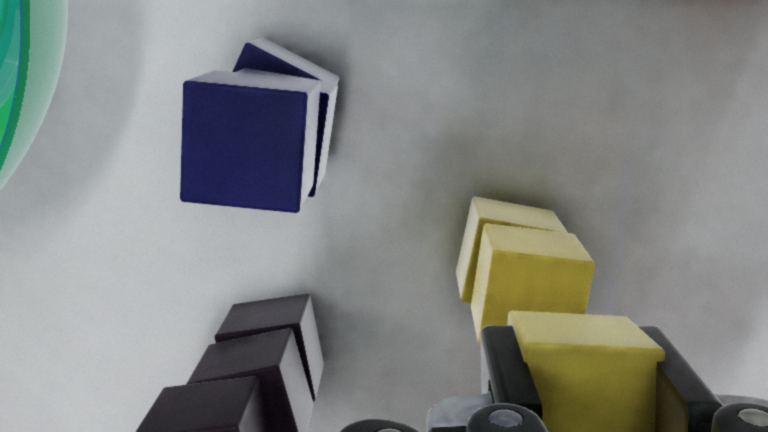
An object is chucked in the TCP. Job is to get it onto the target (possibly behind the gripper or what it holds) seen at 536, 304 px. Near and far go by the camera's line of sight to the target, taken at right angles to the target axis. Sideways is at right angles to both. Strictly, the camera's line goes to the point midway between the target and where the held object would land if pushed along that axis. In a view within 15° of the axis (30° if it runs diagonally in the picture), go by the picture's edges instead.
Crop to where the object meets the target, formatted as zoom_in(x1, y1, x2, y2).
zoom_in(390, 92, 730, 432)
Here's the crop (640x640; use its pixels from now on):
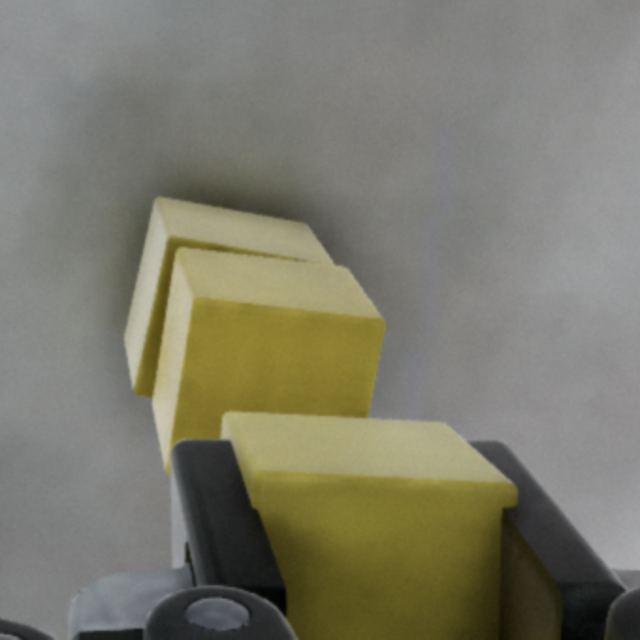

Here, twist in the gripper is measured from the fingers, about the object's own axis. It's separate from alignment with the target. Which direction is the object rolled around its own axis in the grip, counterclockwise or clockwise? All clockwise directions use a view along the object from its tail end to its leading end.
clockwise

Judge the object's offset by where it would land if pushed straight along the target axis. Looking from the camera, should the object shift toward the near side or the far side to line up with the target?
Near side

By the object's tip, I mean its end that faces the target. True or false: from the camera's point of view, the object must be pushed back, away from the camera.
False

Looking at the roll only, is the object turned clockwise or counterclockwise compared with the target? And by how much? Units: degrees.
counterclockwise, 4°

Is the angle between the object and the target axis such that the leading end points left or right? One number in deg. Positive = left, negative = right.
4

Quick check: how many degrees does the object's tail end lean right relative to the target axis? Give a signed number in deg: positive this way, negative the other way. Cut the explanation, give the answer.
4

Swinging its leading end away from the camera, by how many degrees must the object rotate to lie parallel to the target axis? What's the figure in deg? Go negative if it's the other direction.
-8

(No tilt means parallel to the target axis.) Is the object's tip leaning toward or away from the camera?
It's leaning away from the camera.
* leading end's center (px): [326, 523]
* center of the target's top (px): [274, 400]
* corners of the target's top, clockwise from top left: [193, 296], [389, 320], [353, 500], [164, 478]
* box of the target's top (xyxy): [164, 296, 389, 500]
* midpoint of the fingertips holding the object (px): [332, 518]
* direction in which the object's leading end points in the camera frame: [0.02, -0.12, 0.99]
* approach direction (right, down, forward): [0.03, -0.26, 0.96]

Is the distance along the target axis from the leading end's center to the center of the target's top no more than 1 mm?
no
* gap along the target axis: 28.1 mm
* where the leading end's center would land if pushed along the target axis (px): [286, 428]
